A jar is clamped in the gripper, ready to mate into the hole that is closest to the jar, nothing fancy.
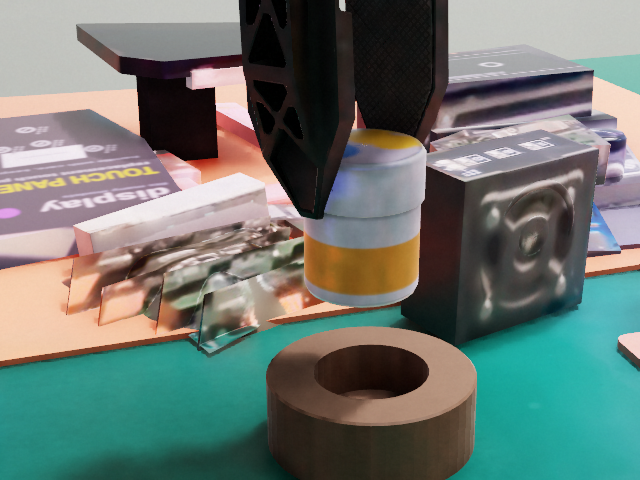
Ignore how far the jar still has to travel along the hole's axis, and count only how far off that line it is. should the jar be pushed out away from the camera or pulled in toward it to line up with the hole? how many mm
pulled in toward the camera, 2 mm
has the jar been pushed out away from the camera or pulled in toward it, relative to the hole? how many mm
pushed out away from the camera, 2 mm
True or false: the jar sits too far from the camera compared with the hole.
True
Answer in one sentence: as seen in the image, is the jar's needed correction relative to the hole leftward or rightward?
Its needed correction is rightward.
